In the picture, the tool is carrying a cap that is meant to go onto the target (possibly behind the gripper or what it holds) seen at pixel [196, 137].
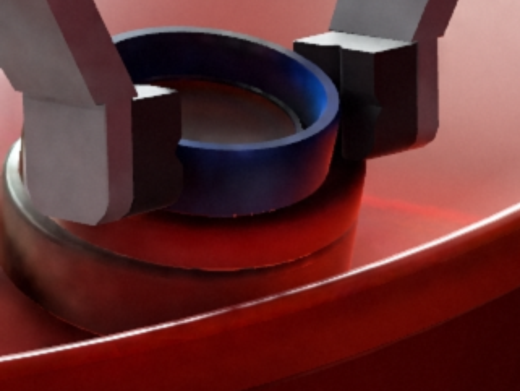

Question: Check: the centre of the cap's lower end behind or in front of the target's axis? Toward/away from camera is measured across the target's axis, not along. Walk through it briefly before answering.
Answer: Bottom at [198, 155], target at [196, 137]
Gap along the axis ≈ 1.5 mm
Pushed straight on, it lands at [197, 164]
Its miss has a component of 26.6 px toward the viewer
Scale that way ≈ 3.1 px/mm
Offset = 26.6 / 3.1 = 8.6 mm
Answer: in front
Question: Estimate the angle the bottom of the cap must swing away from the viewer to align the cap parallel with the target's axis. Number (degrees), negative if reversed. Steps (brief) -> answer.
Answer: Bottom at [198, 155]
10 mm back along its center line: [206, 97]
If it were straight, that would be at [206, 97]
The difference has a component of 0.2 px away from the viewer
At about 3.05 px/mm, that's 0.2 / 3.05 = 0.1 mm
Its rear end leans asin(0.1 / 10) = 1° that way, so its bottom points toward the viewer
Answer: 1
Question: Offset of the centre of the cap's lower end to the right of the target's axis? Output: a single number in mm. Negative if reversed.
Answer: 0.6
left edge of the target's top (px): [23, 115]
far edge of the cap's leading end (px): [206, 96]
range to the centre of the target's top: 44.7 cm
